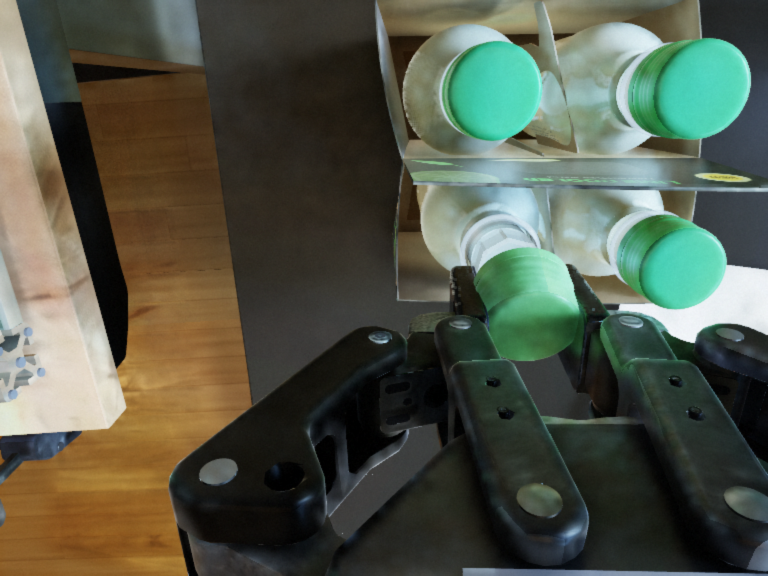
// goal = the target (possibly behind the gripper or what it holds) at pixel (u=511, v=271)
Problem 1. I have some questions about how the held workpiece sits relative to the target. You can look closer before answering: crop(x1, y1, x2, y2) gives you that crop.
crop(440, 230, 590, 380)
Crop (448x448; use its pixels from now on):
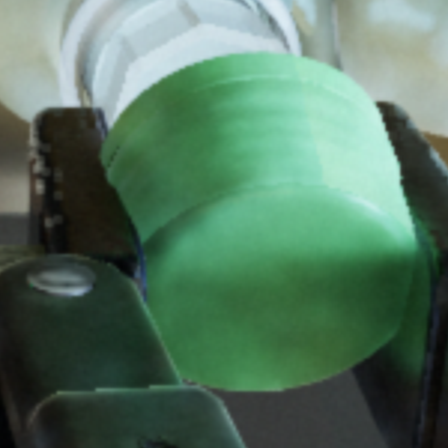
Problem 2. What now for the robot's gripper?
Tilt the held workpiece's tail end 22.5 deg toward the top of the picture, pivoting on its leading end. Then guide it straight on.
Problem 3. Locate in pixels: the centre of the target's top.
(212, 123)
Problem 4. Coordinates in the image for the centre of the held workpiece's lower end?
(240, 163)
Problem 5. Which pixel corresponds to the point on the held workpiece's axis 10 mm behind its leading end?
(257, 238)
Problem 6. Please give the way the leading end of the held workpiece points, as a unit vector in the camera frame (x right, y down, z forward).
[0.03, -0.66, 0.75]
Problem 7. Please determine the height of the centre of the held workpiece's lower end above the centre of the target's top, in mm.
13.9 mm
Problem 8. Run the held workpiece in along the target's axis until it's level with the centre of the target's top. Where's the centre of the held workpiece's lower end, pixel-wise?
(212, 118)
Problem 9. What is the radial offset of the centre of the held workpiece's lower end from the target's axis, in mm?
0.5 mm
